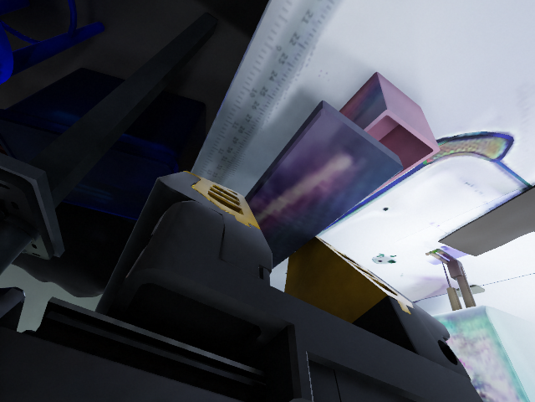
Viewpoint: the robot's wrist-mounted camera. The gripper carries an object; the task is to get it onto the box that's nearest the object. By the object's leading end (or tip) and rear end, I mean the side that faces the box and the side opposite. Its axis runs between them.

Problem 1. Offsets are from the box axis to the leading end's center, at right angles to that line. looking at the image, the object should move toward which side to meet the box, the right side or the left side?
the right side

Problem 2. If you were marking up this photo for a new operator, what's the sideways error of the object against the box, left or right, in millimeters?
Left, 25 mm

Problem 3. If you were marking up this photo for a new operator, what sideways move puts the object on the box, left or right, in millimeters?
Right, 25 mm

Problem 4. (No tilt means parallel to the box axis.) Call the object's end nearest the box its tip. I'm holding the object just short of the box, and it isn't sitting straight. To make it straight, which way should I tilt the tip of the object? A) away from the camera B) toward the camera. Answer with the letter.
B

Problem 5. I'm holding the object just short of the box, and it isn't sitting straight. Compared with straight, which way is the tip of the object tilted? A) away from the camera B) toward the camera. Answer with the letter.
A

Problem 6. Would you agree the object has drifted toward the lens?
Yes
